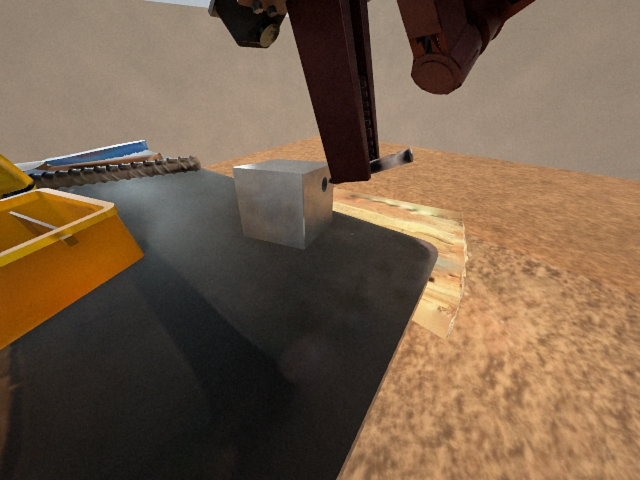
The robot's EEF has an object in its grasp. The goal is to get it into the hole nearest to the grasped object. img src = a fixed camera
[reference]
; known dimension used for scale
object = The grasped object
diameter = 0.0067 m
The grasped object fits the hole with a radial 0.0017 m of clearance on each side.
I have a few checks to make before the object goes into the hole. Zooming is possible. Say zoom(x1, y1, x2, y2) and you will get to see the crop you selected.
zoom(270, 130, 370, 230)
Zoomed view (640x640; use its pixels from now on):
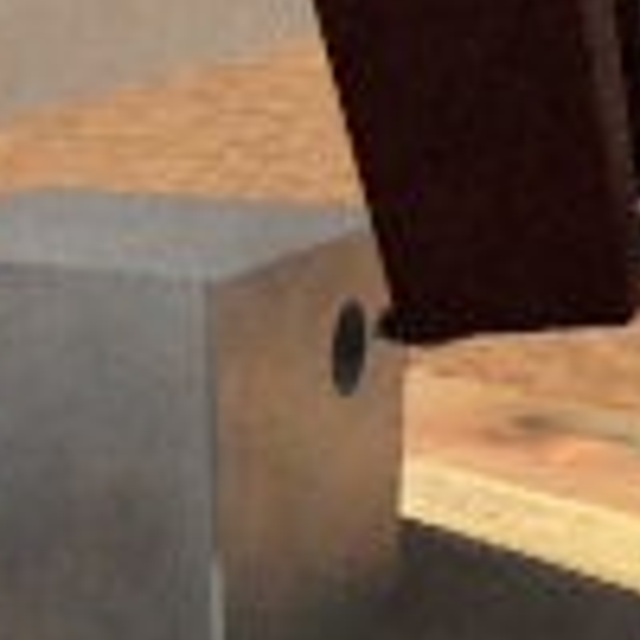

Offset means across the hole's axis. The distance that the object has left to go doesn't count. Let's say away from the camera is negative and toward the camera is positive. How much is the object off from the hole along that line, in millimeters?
+6.3 mm

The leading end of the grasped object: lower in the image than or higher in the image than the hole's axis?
higher

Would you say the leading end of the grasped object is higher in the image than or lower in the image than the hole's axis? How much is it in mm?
2.2 mm higher

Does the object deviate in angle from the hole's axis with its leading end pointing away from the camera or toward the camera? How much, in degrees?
18° away

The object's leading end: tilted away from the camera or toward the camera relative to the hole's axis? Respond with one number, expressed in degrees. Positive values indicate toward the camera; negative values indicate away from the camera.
-18

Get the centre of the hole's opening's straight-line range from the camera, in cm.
14.6 cm

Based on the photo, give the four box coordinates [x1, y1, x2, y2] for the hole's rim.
[331, 300, 366, 398]

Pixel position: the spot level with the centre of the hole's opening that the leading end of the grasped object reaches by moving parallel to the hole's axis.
(329, 326)

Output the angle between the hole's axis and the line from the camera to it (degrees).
69

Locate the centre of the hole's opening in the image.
(349, 350)
